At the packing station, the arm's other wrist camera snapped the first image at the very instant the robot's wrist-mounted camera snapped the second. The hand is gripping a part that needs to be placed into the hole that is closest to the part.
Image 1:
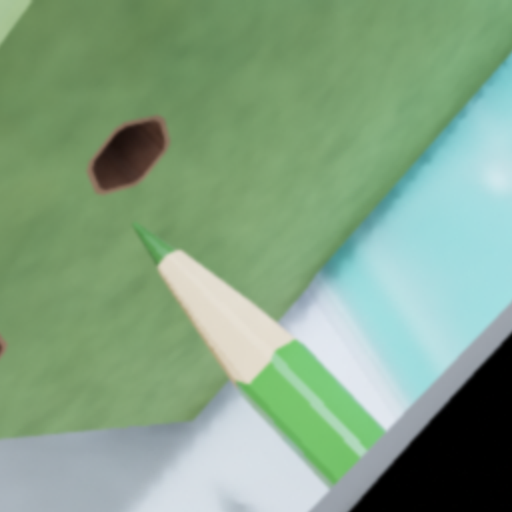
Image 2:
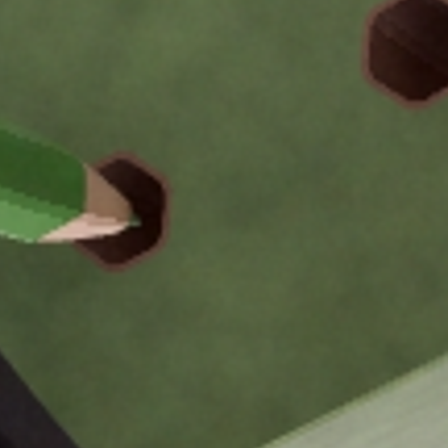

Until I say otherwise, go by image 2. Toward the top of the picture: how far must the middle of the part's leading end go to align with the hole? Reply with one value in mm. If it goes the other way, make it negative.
0.3

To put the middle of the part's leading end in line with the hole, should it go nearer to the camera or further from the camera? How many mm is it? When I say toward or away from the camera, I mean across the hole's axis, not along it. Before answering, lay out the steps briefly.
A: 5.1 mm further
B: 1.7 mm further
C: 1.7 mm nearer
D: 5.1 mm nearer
Image 2: leading end at x=138, y=221, hole at x=118, y=211
Image 1: leading end at x=134, y=223, hole at x=129, y=155
Let g be the gap along the axis, d the offset away from image 2's camera, and s the offset downward in image 2
s ≈ 0.3 mm
In image 2 it looks -1.8 mm out along the axis: 0.41 g + 0.91 d = -1.8
In image 1 it looks 4.6 mm out along the axis: 0.87 g + 0.24 d - 0.44 s = 4.6
Solving: g = 6.8 mm, d = -5.1 mm
Answer: A
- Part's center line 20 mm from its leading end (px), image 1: x=271, y=369
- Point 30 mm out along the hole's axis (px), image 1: x=333, y=364
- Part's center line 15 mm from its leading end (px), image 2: x=64, y=197
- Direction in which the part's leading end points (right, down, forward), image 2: [0.42, 0.16, 0.89]
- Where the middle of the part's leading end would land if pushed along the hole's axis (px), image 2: x=169, y=231
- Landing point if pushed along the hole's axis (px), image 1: x=87, y=175
